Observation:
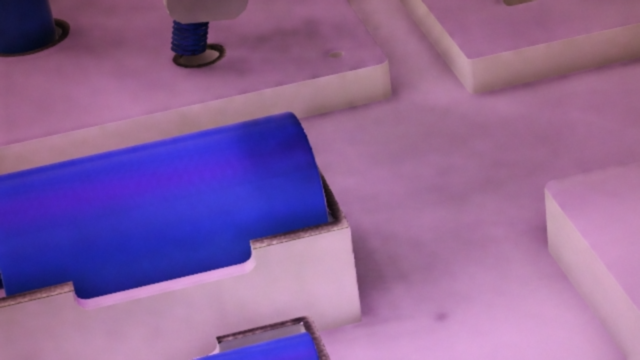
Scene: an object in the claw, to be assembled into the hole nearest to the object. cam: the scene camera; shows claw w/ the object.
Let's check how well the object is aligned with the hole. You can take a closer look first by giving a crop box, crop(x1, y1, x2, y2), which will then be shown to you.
crop(130, 0, 230, 100)
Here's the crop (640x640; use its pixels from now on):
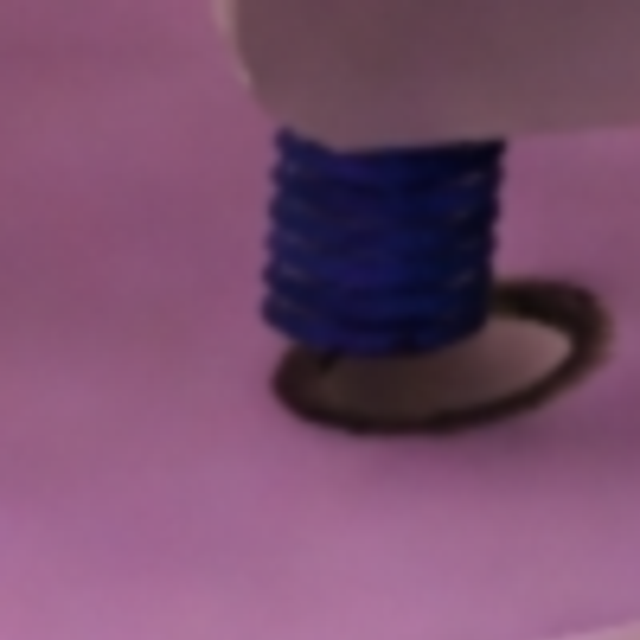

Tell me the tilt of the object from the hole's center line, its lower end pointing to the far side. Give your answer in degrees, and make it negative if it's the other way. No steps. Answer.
-0.7

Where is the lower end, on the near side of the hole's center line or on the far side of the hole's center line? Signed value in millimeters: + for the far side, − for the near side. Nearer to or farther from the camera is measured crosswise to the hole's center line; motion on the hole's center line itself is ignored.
-3.6

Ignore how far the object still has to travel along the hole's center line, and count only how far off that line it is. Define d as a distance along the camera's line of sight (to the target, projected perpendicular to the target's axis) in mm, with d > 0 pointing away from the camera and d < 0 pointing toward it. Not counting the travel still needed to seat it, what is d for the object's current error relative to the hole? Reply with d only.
-3.6

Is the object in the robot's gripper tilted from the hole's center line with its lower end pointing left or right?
Left

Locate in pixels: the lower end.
[375, 316]

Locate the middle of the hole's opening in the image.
[444, 355]

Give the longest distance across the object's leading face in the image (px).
230 px

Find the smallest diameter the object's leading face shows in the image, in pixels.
89 px

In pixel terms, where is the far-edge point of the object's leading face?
[367, 270]

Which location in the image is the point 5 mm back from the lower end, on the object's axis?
[386, 186]

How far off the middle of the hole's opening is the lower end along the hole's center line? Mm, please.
3.6 mm

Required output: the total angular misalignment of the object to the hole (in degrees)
13.6°
